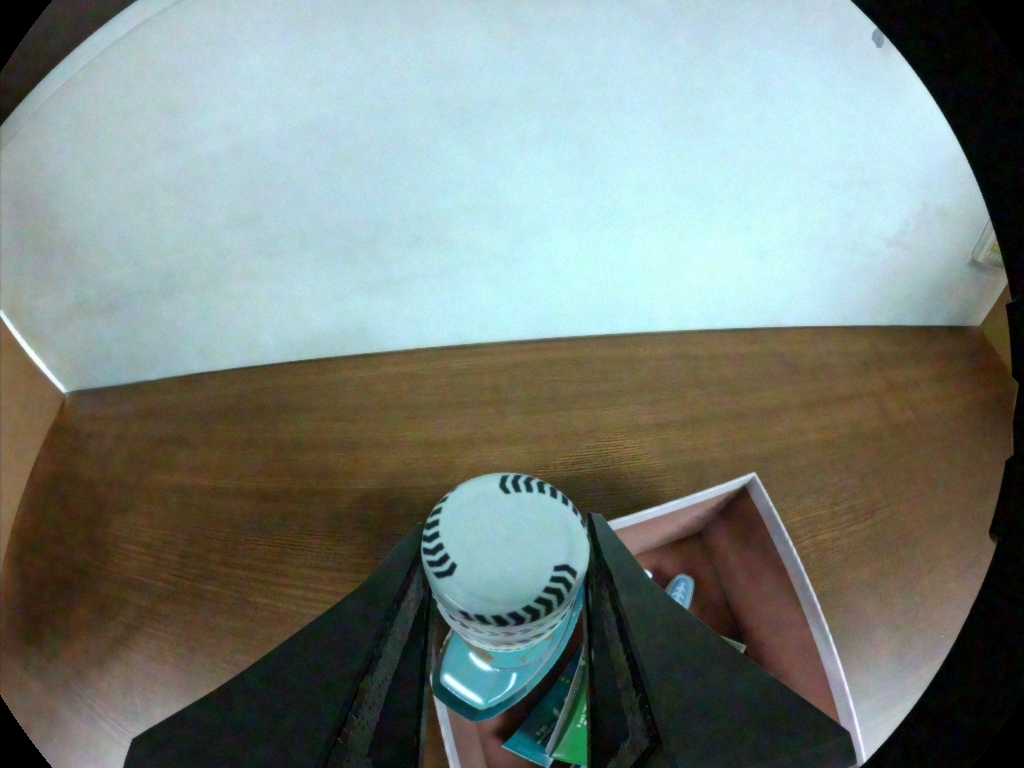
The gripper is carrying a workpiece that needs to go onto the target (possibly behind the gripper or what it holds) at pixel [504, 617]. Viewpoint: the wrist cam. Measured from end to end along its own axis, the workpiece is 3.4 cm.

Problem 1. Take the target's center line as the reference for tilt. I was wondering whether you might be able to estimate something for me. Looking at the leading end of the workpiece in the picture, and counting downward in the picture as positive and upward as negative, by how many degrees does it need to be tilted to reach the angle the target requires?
-6°
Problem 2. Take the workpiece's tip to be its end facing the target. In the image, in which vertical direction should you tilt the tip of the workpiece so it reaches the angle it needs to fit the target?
Up
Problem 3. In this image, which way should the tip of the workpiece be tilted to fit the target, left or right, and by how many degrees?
Right, 4 degrees
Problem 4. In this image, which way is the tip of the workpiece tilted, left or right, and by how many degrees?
Left, 4 degrees
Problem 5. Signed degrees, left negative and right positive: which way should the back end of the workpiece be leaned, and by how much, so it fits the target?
-4°
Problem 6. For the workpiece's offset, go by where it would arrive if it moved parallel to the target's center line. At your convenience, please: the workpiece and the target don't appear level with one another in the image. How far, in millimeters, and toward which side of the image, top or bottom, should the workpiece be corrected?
Toward the bottom, 6.4 mm
